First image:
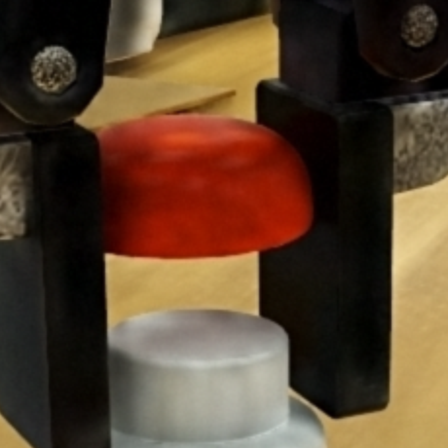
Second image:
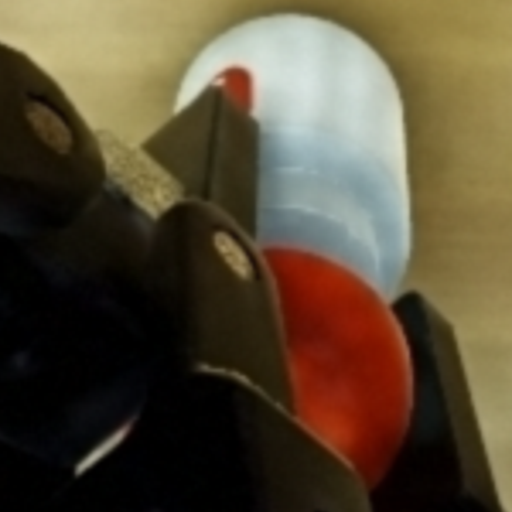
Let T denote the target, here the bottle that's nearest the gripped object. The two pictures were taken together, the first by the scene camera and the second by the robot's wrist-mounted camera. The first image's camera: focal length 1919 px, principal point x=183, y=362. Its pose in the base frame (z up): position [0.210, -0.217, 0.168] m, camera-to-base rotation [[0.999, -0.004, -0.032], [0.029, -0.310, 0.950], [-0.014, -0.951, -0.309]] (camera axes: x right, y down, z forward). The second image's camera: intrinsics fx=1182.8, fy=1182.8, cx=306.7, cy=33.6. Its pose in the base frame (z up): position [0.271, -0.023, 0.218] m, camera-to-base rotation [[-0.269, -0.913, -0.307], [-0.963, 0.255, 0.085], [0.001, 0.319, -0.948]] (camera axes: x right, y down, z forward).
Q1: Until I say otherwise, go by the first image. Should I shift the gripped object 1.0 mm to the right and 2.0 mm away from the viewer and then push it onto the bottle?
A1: No. That move goes the wrong way. Move the gripped object 1.0 mm to the right and 2.0 mm toward the viewer. Then guide it straight on.
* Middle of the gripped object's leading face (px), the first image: x=185, y=225
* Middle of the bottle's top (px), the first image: x=195, y=333
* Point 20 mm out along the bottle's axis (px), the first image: x=193, y=165
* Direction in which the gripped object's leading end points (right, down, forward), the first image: [0.02, 0.94, 0.33]
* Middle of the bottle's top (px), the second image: x=283, y=294
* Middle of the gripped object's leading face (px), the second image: x=265, y=372
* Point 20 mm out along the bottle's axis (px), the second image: x=279, y=404
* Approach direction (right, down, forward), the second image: [0.00, -0.32, 0.95]
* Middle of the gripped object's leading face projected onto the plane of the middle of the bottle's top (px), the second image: x=268, y=306
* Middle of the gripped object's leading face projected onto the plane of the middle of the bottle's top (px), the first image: x=186, y=328
